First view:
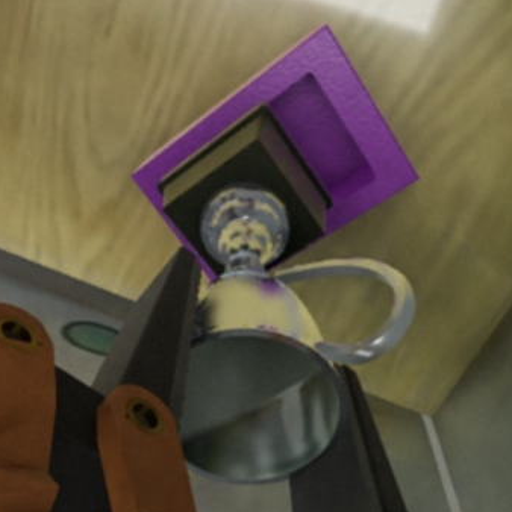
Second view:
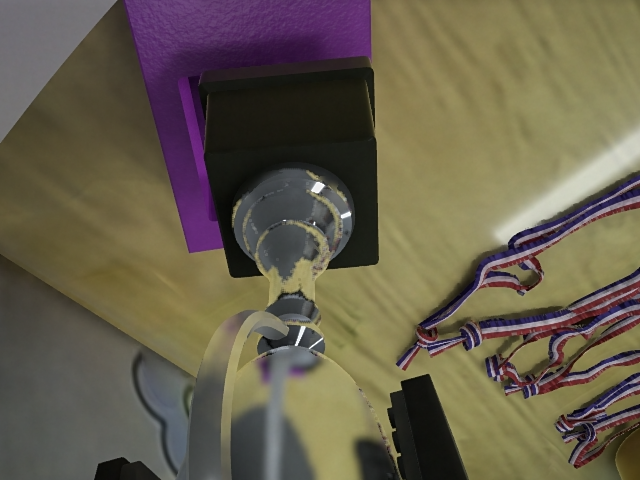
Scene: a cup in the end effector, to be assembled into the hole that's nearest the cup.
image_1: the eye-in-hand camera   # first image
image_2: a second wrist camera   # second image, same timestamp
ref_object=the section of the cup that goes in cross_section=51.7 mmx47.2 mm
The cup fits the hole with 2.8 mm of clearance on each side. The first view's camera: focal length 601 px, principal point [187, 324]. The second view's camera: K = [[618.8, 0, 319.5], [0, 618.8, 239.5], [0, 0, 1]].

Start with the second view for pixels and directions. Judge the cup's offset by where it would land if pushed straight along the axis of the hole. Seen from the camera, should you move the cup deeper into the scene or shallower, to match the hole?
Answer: Deeper
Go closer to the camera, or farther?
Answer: Farther.
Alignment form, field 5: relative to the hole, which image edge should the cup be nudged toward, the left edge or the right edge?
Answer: Left edge
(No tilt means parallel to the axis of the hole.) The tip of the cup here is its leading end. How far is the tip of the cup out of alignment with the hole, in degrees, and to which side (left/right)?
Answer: 5 degrees, right
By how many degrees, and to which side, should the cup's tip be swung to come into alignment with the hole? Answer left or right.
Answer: 5 degrees, left
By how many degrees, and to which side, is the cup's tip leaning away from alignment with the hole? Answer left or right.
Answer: 5 degrees, right
